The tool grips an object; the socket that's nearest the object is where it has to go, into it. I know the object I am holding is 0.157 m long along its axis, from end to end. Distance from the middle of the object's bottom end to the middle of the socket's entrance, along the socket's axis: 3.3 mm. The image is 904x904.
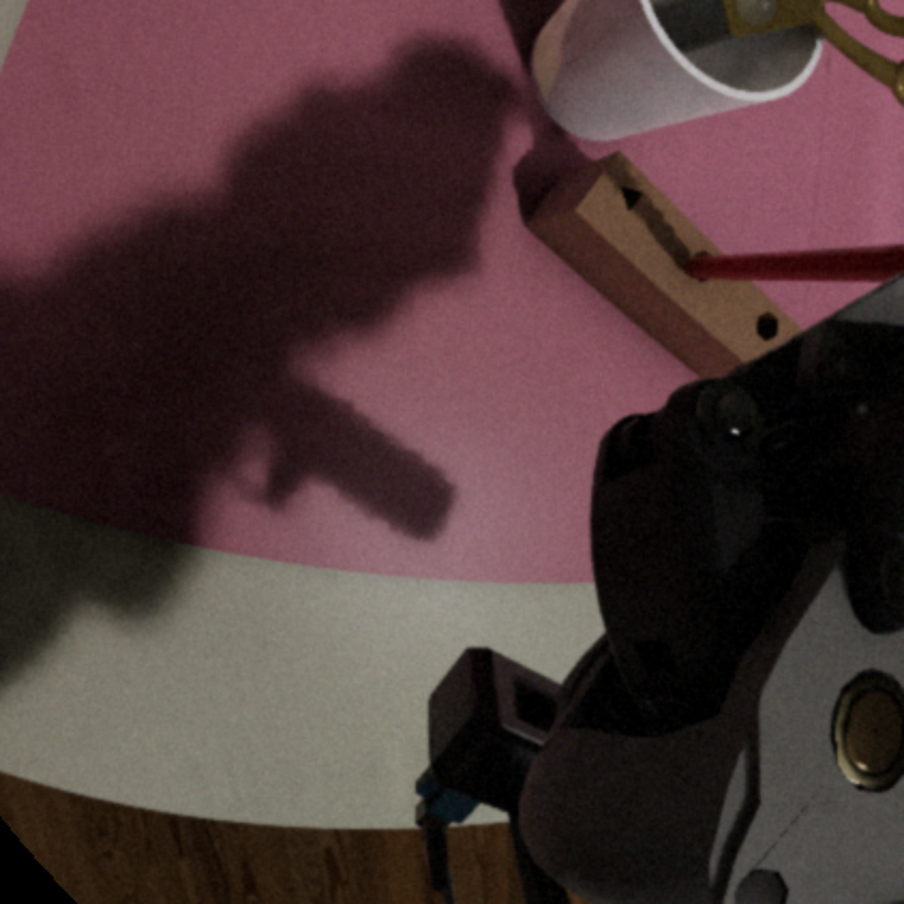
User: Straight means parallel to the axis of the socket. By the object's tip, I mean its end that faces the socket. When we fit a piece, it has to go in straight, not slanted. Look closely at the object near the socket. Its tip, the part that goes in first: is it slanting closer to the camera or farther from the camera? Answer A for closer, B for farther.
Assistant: B

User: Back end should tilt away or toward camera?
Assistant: away
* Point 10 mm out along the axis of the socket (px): (717, 264)
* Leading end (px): (693, 267)

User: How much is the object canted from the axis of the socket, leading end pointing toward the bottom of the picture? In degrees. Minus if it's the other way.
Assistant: -1.9

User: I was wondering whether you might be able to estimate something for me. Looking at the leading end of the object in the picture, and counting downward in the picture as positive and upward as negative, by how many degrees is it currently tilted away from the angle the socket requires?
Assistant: -1.9°
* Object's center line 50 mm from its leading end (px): (749, 266)
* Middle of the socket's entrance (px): (703, 266)
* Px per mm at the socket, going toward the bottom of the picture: 2.5

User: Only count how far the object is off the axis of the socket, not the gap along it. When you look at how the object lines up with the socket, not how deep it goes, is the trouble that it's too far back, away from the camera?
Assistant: No

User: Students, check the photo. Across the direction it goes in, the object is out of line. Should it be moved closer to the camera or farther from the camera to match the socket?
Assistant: Farther
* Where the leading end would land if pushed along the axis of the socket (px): (689, 268)
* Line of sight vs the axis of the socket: 35.1°
